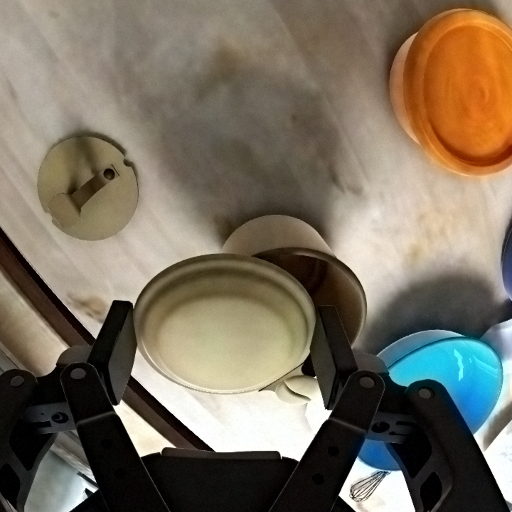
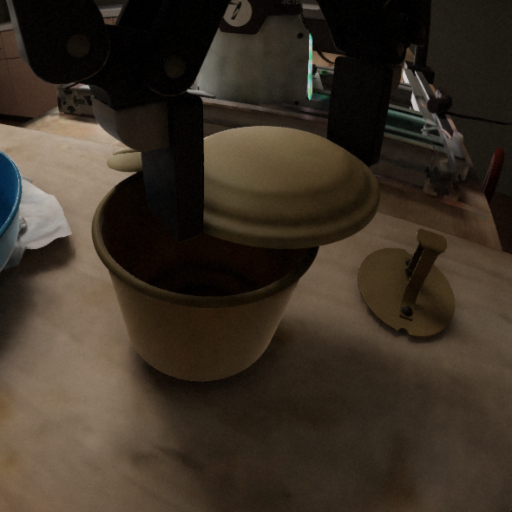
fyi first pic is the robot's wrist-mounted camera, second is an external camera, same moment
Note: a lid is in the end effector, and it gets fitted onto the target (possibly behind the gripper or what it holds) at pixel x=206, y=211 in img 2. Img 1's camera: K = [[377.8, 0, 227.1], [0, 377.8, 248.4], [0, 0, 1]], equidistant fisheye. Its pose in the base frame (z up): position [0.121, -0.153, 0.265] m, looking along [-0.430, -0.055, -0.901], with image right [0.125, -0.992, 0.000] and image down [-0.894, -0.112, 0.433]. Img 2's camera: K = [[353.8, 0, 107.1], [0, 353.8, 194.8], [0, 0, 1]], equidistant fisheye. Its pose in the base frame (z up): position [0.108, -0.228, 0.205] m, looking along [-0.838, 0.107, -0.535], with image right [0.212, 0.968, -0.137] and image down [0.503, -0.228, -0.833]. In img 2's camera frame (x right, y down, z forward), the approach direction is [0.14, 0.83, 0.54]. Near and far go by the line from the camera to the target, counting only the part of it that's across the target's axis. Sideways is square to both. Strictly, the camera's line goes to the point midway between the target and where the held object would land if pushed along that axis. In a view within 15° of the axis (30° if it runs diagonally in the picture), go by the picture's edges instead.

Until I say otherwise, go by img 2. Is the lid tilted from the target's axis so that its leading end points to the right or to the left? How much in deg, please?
right, 2°

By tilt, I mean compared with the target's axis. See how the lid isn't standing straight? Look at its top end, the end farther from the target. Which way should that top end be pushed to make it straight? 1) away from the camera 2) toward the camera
2

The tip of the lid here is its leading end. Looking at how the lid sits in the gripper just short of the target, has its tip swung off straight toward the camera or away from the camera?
Its tip has swung 3° toward the camera.

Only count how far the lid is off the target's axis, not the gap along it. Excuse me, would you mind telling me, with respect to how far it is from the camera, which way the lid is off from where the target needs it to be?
Too far from the camera
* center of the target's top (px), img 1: (286, 326)
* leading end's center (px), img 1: (224, 333)
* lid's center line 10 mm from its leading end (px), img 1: (224, 350)
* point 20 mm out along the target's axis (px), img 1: (293, 358)
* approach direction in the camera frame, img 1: [0.00, -0.43, 0.90]
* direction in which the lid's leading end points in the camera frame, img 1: [0.00, -0.50, 0.87]
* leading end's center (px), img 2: (269, 178)
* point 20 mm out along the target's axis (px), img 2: (207, 152)
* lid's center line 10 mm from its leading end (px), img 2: (271, 150)
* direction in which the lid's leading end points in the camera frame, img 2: [0.16, 0.87, 0.47]
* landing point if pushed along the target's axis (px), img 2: (268, 187)
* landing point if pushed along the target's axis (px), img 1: (224, 327)

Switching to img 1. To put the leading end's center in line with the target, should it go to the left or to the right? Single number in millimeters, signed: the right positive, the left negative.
25.6

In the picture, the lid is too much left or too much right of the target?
Too much left

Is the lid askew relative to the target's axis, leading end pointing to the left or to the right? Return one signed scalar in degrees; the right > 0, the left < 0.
1

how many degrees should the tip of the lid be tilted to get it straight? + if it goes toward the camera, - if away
-4°

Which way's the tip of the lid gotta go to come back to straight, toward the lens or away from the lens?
Away
